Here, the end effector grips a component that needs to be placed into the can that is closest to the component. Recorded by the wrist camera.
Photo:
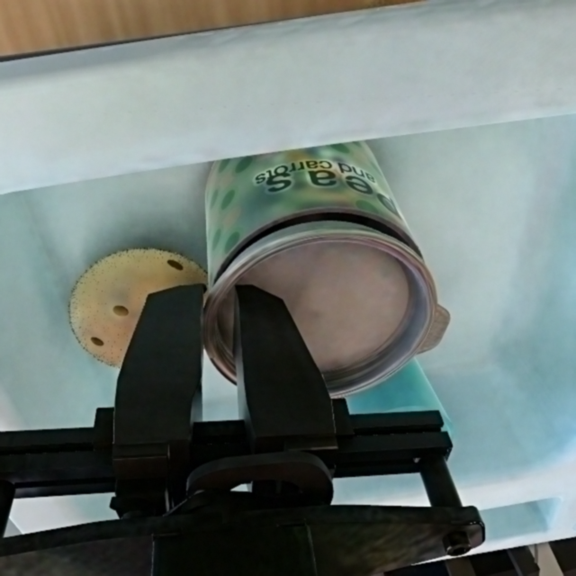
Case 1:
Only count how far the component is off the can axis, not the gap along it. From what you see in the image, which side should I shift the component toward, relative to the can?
The right
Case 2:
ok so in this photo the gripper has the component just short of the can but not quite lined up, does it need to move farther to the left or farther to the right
farther to the right
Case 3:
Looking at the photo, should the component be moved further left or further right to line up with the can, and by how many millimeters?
Further right, 1.3 mm
